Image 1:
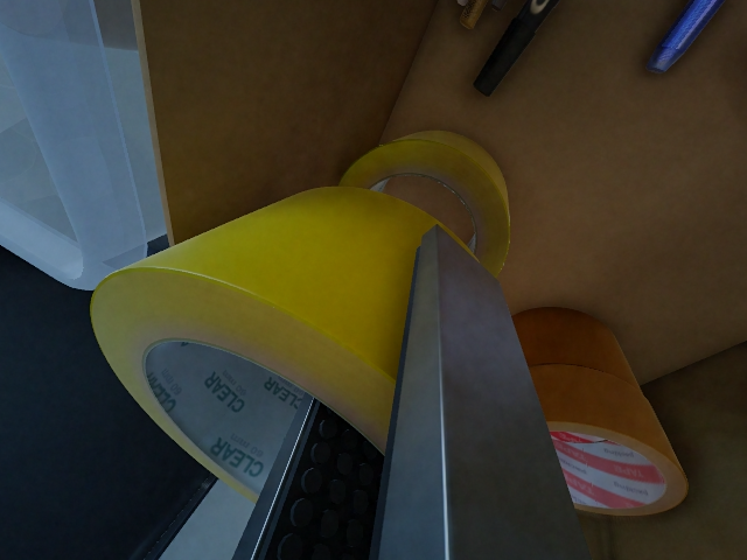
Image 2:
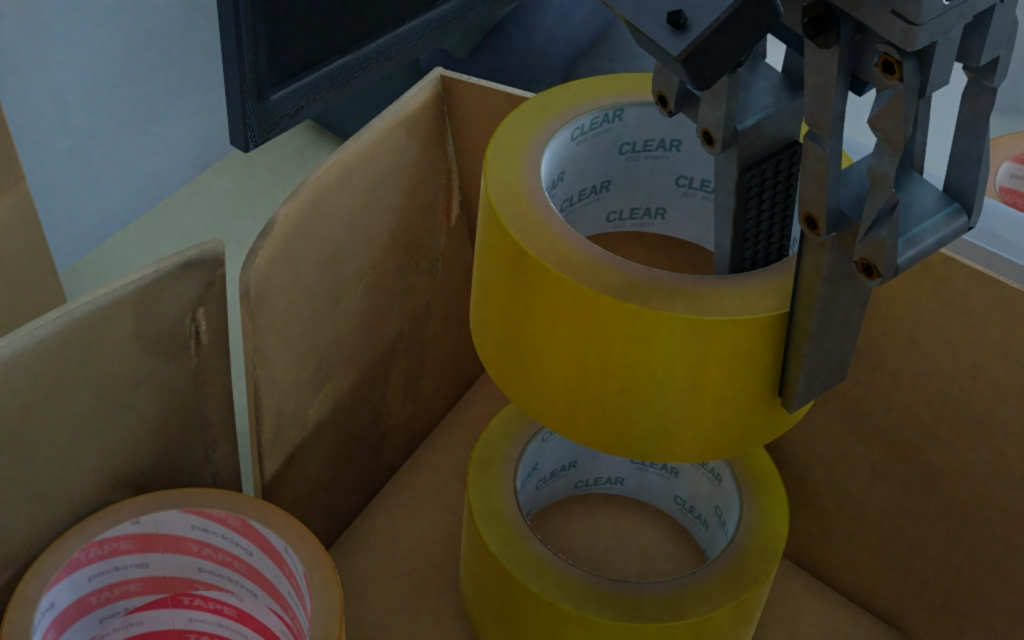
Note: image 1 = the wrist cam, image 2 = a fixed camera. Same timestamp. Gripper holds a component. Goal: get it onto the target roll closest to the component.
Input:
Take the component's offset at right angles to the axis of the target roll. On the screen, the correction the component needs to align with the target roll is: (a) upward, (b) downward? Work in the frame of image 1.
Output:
(a) upward
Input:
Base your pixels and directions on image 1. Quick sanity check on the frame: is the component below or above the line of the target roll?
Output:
Below
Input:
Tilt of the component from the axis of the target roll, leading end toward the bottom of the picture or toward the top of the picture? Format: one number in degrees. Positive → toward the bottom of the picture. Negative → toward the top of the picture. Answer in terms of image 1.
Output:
1
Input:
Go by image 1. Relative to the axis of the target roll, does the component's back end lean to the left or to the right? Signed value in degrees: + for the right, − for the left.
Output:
1
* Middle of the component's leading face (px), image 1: (357,321)
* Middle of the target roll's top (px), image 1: (408,240)
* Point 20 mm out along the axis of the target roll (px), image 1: (400,253)
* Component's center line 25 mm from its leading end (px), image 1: (331,362)
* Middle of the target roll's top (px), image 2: (628,487)
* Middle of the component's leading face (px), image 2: (647,325)
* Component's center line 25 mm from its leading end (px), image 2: (660,269)
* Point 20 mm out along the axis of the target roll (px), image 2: (635,452)
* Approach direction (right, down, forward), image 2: [-0.07, 0.73, 0.68]
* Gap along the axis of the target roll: 80 mm
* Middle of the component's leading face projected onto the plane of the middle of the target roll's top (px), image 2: (615,481)
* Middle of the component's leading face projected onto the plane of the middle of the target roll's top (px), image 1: (406,247)
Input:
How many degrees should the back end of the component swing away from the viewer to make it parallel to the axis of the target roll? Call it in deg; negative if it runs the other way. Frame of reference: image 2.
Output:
1
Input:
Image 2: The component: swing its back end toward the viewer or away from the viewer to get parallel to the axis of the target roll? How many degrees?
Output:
1° away
